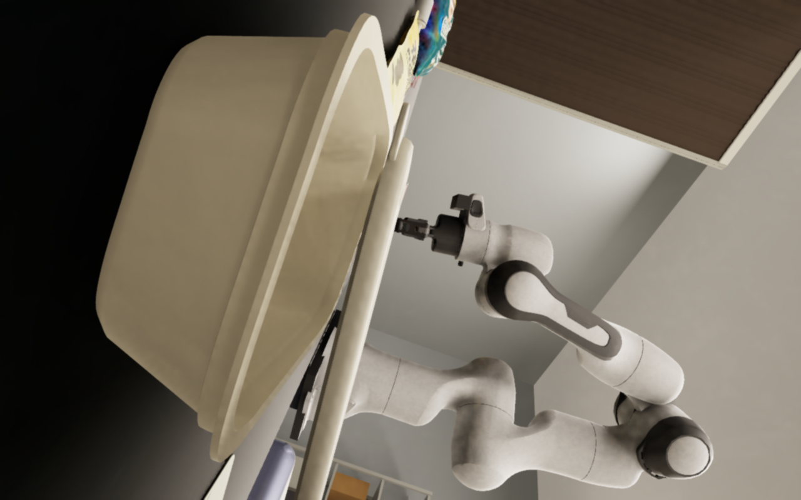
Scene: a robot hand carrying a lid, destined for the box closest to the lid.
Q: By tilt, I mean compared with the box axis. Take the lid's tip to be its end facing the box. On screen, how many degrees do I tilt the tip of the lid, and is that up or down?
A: 5°, up
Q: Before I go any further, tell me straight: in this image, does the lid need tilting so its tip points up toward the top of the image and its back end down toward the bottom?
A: Yes
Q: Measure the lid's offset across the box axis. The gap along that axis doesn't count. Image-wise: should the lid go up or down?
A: Up
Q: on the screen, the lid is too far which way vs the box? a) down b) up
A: a
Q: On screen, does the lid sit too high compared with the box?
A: No
